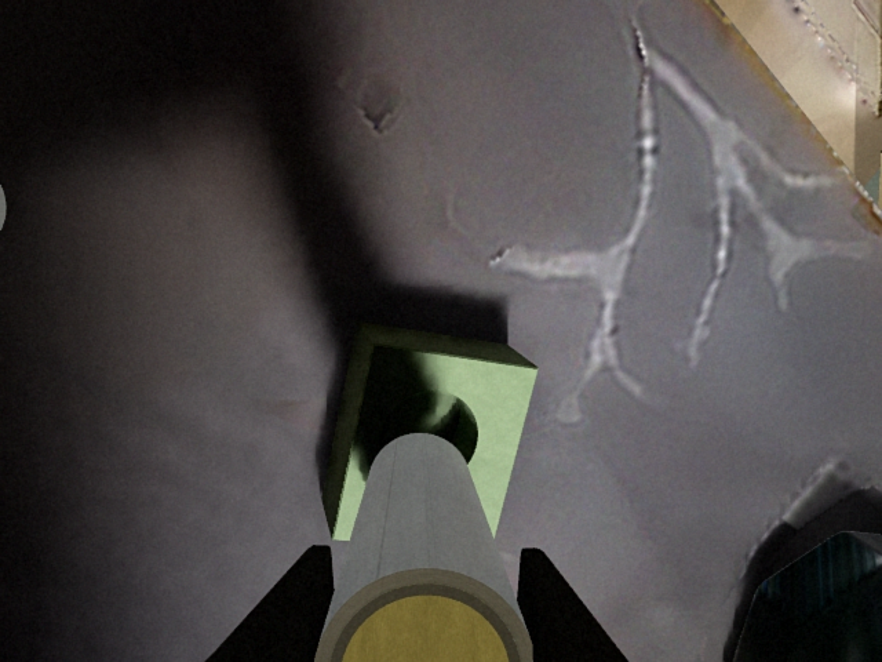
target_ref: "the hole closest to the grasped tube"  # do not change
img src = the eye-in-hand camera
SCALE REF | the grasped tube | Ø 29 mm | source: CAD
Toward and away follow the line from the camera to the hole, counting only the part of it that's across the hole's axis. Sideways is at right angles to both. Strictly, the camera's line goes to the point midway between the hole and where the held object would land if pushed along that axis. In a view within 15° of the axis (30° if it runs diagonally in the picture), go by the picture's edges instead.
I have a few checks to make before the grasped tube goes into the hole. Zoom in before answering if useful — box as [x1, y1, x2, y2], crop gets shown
[250, 192, 720, 662]
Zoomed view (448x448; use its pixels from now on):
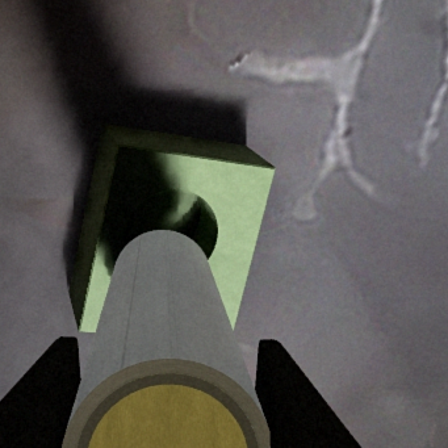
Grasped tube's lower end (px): (162, 278)
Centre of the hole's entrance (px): (170, 236)
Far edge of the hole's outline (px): (192, 274)
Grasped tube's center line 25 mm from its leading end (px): (162, 300)
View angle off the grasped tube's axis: 12.9°
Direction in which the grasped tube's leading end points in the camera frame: [-0.04, -0.02, 1.00]
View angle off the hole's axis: 27.9°
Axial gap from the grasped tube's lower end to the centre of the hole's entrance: 5.0 mm
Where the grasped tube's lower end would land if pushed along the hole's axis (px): (158, 271)

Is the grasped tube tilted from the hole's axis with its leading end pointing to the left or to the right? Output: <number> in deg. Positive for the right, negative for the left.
+5.2

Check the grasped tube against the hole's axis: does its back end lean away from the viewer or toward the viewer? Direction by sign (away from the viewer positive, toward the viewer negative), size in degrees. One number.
-19.1

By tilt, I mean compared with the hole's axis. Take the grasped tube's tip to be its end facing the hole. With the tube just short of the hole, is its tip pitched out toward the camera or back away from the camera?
Back away from the camera

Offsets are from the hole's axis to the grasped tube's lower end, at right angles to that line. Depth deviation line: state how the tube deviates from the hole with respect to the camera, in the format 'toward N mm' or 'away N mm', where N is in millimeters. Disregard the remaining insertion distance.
away 7.7 mm

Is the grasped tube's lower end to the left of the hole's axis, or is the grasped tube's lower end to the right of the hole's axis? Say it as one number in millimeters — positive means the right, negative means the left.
-8.5

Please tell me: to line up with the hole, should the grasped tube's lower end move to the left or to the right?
Right
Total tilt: 19.8°
